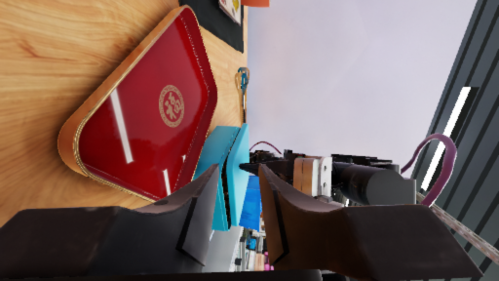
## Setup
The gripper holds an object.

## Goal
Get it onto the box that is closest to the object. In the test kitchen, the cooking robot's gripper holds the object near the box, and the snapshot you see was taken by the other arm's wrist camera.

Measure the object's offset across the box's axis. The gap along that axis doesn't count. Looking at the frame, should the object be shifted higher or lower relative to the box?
Lower
